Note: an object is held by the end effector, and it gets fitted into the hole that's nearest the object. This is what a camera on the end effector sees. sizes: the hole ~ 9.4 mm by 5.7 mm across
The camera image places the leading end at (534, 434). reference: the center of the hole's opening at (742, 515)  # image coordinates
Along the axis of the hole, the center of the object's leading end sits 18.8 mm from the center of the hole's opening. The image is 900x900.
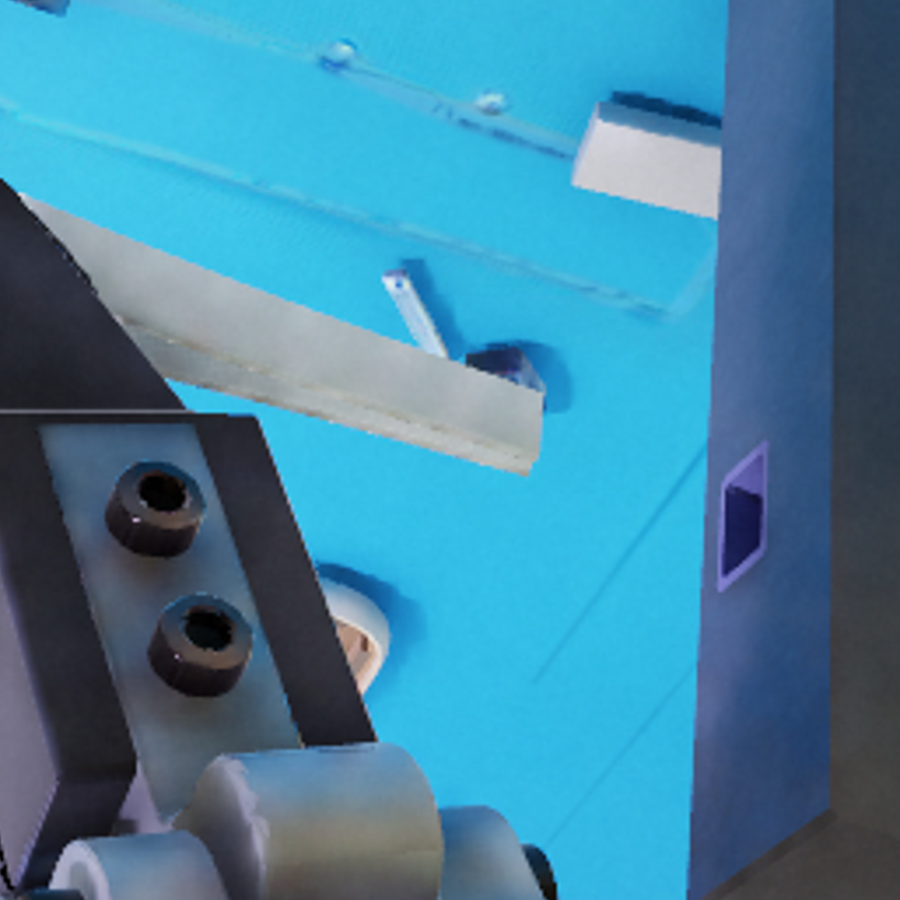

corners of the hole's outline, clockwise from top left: (725, 486), (763, 450), (761, 546), (721, 580)
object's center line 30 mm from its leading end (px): (160, 313)
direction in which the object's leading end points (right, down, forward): [0.94, 0.30, 0.19]
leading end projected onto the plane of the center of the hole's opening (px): (742, 517)
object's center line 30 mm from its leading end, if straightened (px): (174, 290)
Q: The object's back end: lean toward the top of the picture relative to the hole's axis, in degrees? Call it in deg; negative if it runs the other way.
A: -3.8
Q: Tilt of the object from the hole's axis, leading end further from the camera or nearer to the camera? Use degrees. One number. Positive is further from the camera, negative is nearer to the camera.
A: -6.6
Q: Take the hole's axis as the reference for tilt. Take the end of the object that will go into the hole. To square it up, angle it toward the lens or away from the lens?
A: Away from the lens
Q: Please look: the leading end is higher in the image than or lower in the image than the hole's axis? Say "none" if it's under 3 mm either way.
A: none
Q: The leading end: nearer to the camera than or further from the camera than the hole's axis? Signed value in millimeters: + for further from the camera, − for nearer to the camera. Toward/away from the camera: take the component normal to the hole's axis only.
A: -0.2
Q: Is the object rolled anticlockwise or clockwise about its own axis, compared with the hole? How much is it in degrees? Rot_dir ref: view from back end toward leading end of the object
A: anticlockwise, 9.9°
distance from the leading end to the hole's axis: 0.2 mm
